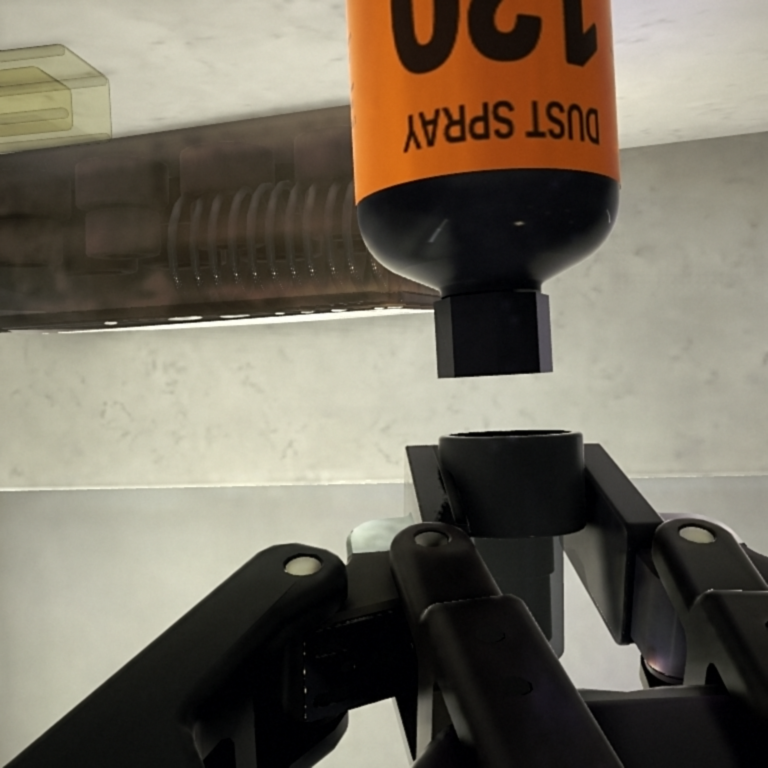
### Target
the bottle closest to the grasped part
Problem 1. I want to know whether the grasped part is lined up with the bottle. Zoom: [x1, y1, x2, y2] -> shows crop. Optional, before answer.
[300, 290, 640, 630]
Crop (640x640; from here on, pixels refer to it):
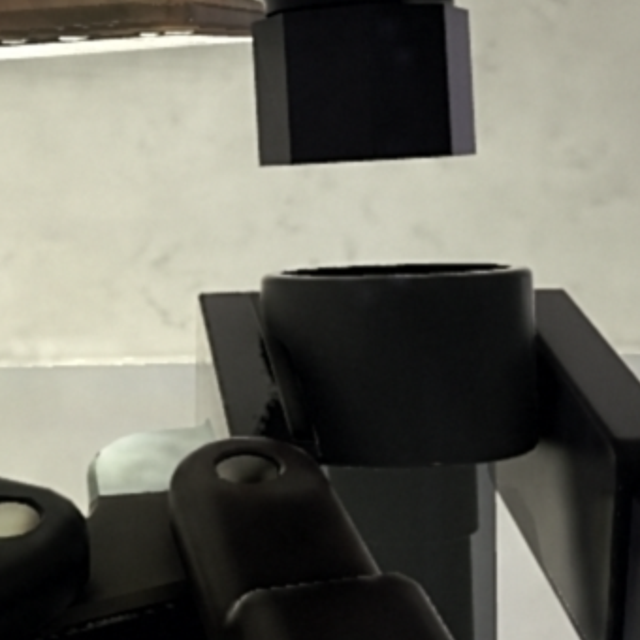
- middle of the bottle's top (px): (365, 161)
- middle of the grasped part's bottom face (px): (394, 269)
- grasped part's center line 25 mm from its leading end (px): (404, 529)
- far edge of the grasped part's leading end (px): (393, 263)
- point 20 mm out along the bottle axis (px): (377, 367)
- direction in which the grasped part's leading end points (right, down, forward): [-0.04, -1.00, 0.01]
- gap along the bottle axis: 10.6 mm
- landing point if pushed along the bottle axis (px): (388, 159)
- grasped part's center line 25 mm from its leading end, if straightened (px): (408, 528)
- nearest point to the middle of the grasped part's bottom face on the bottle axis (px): (371, 270)

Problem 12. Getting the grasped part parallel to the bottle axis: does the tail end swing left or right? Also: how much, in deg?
right, 1°

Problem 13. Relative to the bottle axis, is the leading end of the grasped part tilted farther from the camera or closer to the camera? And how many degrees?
farther, 1°

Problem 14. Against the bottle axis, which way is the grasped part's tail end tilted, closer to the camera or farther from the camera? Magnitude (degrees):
closer, 1°

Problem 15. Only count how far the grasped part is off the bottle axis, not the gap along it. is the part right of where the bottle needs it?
yes

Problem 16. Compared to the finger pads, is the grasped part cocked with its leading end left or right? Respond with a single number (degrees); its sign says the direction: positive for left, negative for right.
1
